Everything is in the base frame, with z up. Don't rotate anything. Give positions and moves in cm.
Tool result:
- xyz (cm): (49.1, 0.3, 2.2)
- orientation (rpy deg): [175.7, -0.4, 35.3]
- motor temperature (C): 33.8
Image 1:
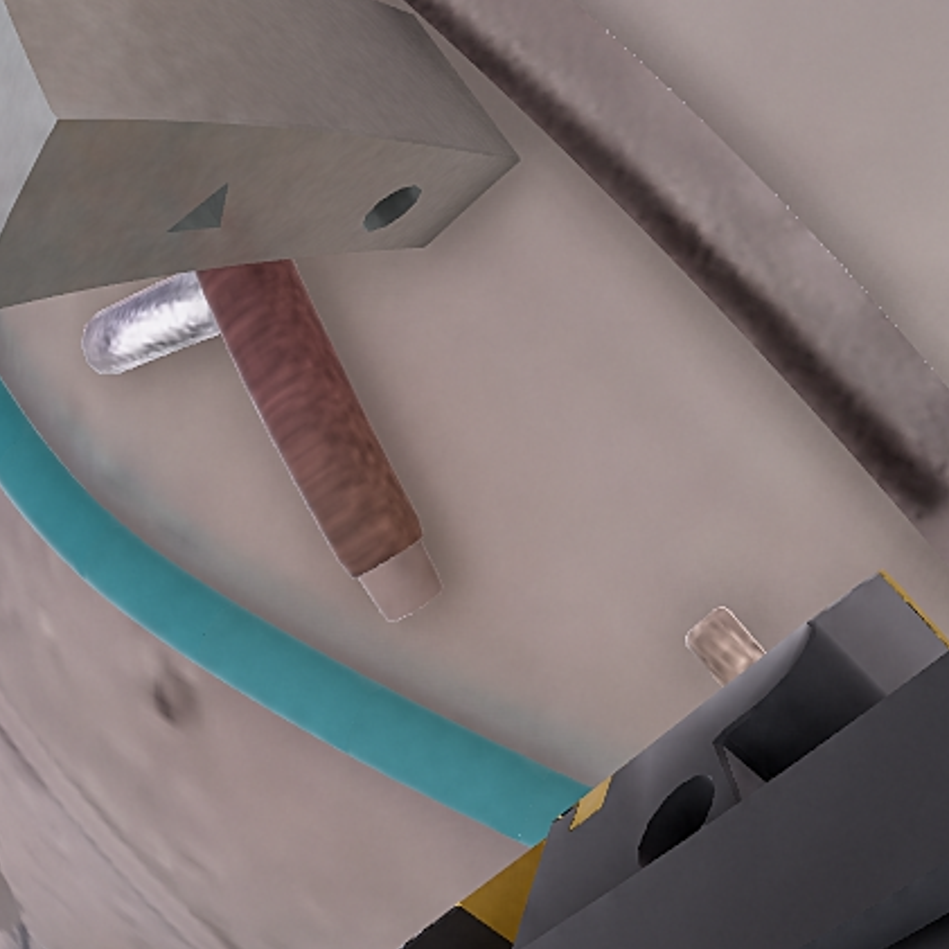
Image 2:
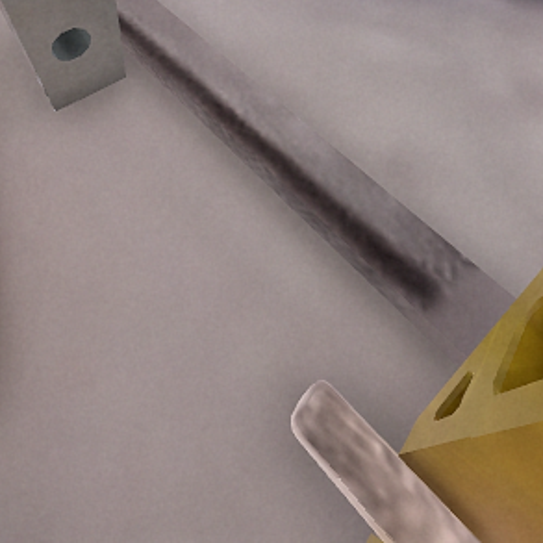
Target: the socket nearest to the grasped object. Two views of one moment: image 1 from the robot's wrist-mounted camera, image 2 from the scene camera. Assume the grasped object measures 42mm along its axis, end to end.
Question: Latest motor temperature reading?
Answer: 33.8 C
